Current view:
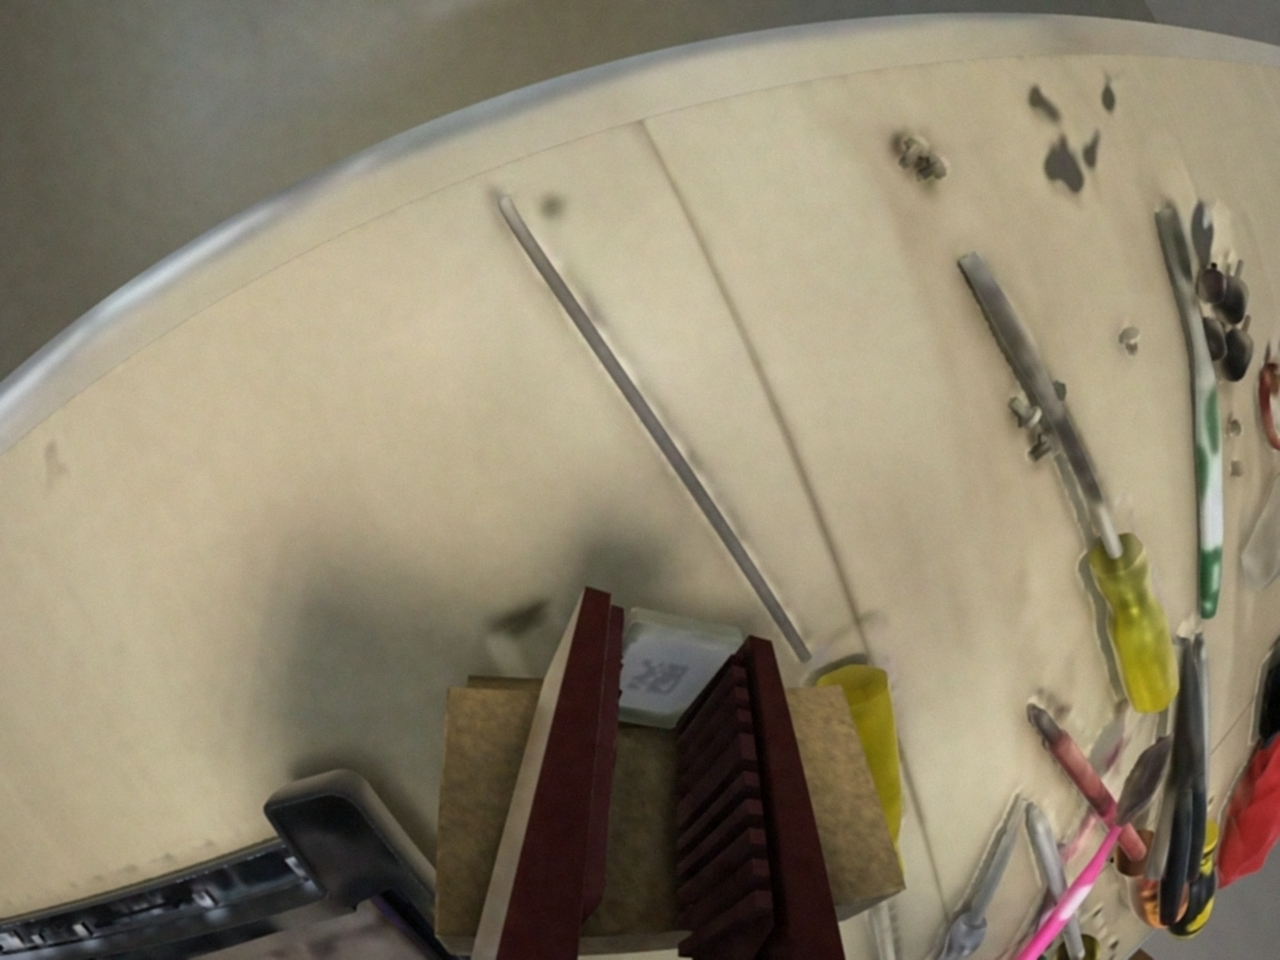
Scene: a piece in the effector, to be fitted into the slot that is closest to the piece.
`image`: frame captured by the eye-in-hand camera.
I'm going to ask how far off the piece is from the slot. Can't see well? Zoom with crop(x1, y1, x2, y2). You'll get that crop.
crop(510, 560, 730, 780)
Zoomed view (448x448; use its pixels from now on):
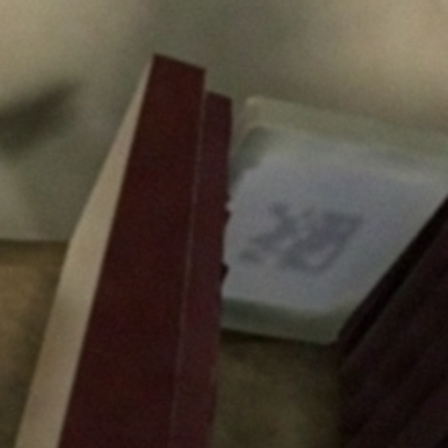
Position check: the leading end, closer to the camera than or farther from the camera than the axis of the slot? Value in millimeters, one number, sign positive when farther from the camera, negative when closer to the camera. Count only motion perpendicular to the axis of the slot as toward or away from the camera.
-1
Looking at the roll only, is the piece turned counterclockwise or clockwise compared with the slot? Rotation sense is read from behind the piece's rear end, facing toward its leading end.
Clockwise
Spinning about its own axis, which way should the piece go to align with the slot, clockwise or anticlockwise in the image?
It should go anticlockwise.
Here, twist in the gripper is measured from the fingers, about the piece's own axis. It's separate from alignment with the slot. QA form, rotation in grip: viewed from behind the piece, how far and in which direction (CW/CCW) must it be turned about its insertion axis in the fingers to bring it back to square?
6° CW
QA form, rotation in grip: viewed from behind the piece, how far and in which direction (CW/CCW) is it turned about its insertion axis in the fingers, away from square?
6° CCW
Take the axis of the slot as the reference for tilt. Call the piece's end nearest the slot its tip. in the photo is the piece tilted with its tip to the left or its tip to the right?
left
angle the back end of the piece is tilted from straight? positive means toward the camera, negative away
-5°
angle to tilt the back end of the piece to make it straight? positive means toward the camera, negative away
+5°
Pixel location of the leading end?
(236, 317)
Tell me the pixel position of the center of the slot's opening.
(234, 323)
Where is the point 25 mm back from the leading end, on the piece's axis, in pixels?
(363, 138)
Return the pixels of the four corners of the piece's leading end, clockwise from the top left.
(137, 285), (329, 317), (332, 347), (136, 316)
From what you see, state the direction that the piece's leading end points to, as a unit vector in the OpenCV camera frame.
[-0.36, 0.75, 0.56]
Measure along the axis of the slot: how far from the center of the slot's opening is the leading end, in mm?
2 mm
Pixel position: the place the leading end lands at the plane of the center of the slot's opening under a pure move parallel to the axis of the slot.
(232, 329)
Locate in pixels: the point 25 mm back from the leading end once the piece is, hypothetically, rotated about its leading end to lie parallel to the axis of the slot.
(294, 136)
